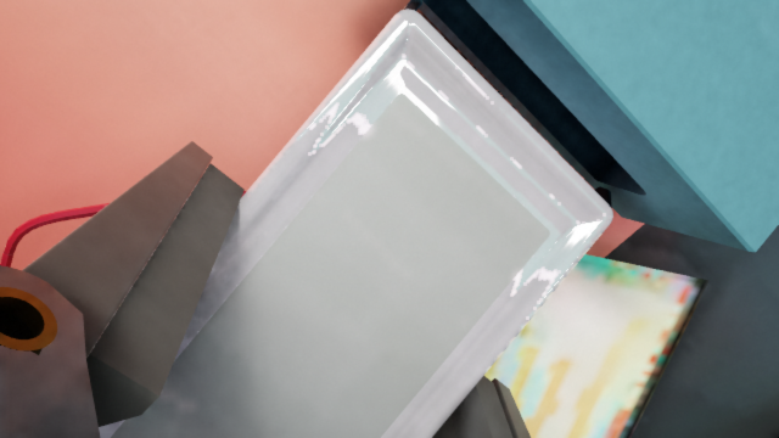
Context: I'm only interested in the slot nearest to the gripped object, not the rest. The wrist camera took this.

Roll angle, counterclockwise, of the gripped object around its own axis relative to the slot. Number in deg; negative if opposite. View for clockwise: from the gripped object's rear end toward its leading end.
-1
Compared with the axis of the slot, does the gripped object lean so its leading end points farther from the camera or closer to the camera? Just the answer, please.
Closer
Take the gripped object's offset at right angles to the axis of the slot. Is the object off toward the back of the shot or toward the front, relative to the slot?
Toward the back
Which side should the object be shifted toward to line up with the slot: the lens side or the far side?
the lens side
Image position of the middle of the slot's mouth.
(527, 89)
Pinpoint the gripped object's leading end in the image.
(520, 101)
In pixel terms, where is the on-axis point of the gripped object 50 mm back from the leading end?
(353, 299)
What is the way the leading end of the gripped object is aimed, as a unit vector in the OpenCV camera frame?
[0.64, -0.77, 0.01]
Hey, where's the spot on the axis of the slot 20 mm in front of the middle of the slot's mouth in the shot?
(458, 171)
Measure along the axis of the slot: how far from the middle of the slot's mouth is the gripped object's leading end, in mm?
1.2 mm
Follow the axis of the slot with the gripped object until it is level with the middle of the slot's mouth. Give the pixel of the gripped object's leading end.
(523, 96)
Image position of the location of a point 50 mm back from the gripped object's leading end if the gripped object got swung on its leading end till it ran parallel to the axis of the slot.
(352, 299)
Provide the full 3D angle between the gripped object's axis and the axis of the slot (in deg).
2°
